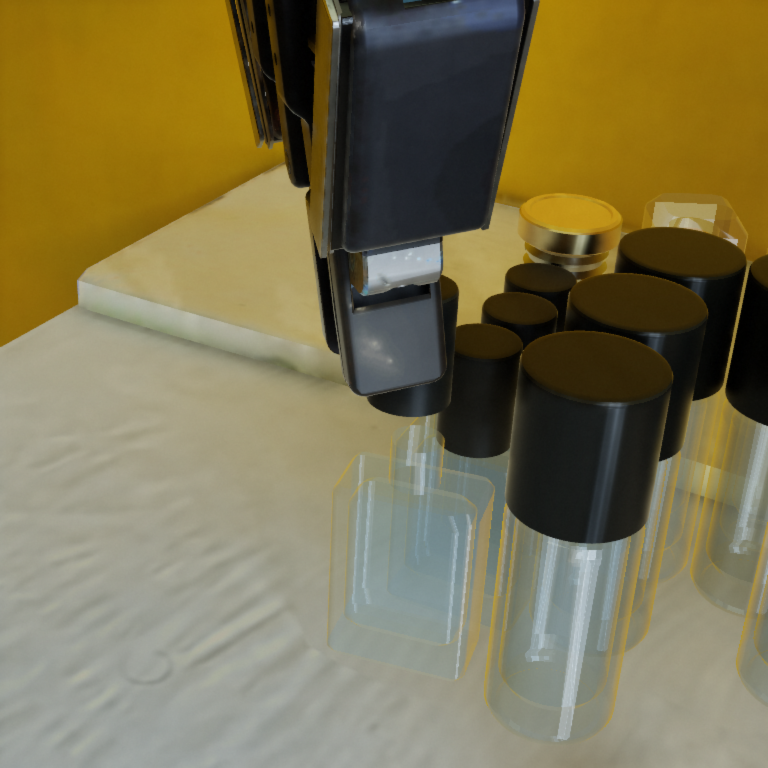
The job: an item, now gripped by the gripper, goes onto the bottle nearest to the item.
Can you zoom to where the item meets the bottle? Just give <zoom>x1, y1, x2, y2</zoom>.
<zoom>330, 350, 460, 480</zoom>
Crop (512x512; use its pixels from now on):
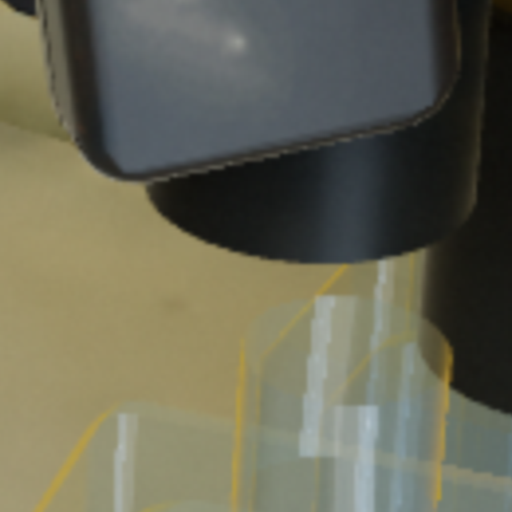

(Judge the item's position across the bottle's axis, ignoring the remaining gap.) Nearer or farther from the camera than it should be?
nearer

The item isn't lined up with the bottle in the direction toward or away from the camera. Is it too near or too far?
Too near

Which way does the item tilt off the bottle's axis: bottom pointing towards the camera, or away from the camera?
Towards

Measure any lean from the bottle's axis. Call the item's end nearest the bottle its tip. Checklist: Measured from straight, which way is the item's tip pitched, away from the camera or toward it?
The tip is pitched 2° toward the camera.
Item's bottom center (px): (309, 184)
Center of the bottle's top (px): (346, 349)
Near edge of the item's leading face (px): (303, 263)
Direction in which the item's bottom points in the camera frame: [-0.05, 0.89, 0.45]
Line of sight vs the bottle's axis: 59 deg
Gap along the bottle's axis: 12.2 mm
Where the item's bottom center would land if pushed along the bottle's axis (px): (297, 364)
